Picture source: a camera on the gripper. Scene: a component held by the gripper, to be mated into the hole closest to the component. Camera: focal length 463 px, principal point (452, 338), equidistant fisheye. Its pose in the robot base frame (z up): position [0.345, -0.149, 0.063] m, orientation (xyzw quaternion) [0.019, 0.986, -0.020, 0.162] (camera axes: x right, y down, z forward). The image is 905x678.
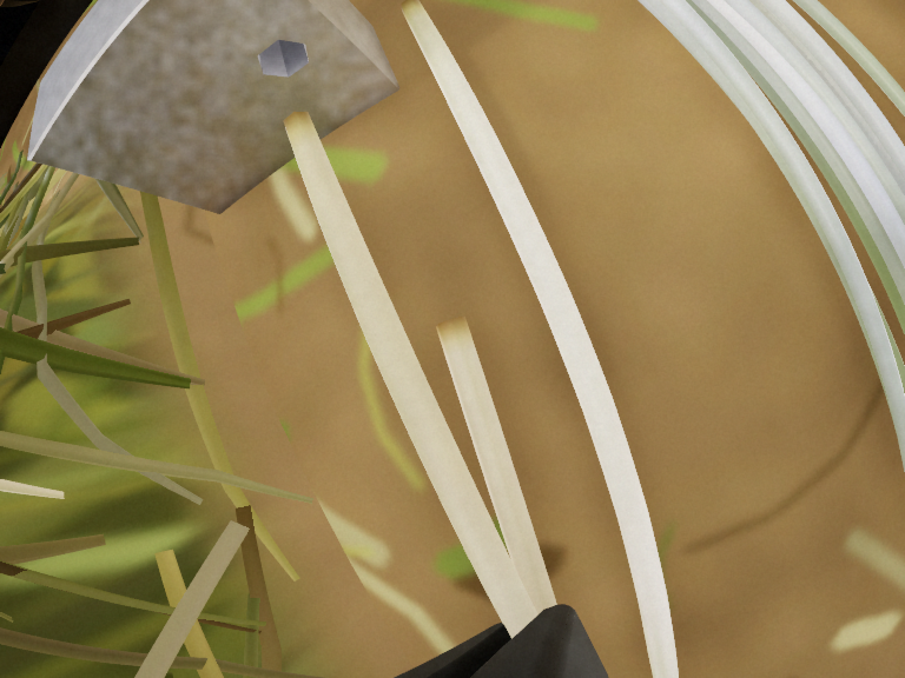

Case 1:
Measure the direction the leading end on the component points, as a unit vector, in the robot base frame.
[0.41, -0.91, 0.06]
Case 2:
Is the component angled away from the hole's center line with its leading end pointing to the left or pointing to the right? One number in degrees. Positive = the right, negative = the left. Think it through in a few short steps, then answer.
Leading end at (296, 120)
50 mm back along its center line: (452, 461)
If it were straight, that would be at (411, 480)
The difference has a component of 44.6 px to the right
At about 8.84 px/mm, that's 44.6 / 8.84 = 5.0 mm
Its tail end leans asin(5.0 / 50) = 6° that way, so its leading end points to the left
Answer: -6
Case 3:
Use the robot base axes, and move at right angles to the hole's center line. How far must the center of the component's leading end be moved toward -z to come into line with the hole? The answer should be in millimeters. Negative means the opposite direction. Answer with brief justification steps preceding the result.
Move to the right ≈ 0.4 mm, along [-0.84, -0.30, -0.46]
Move further from the camera ≈ -2.1 mm, along [0.43, 0.15, -0.89]
z: 0.4 × -0.46 + -2.1 × -0.89 = 1.7 mm
Answer: -1.7
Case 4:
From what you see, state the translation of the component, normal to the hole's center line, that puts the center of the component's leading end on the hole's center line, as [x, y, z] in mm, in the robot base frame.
[-1.3, -0.5, 1.7]
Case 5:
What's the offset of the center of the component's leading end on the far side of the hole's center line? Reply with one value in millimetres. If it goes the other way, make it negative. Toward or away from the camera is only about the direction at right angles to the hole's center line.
2.1
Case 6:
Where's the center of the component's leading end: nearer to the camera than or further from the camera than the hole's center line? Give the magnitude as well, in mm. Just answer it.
2.1 mm further
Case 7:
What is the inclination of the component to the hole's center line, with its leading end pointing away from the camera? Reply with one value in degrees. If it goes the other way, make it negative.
-1
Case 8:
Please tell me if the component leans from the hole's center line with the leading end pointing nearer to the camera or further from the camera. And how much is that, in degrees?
1° nearer
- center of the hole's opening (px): (283, 59)
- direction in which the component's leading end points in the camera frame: [-0.44, -0.89, 0.11]
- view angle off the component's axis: 51°
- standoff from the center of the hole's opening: 11.3 mm
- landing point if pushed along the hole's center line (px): (283, 69)
